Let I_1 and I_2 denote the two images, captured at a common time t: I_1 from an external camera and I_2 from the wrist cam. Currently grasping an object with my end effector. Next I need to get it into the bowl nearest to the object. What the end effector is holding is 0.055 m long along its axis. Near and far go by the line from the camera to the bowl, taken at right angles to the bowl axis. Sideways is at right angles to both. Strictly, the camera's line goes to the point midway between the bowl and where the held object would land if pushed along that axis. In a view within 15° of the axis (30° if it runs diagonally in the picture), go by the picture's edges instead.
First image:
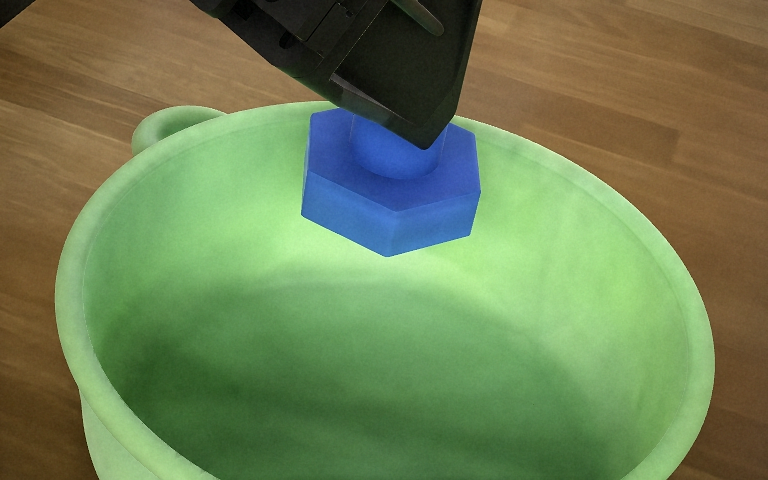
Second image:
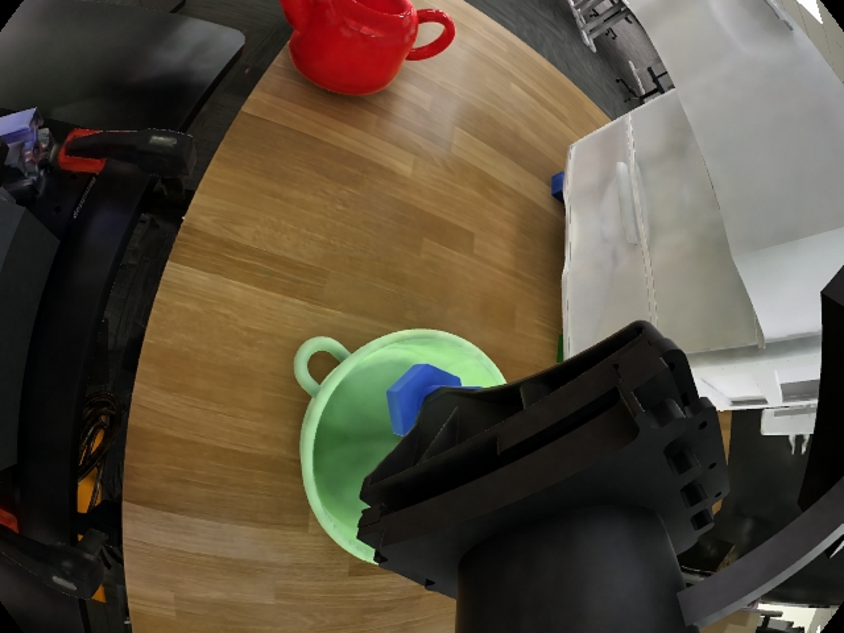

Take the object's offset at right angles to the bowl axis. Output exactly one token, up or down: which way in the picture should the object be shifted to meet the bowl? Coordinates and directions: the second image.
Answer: down
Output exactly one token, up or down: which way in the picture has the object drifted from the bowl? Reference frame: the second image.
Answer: up
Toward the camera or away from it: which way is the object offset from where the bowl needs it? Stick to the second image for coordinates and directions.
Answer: Toward
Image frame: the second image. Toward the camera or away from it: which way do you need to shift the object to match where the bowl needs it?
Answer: Away
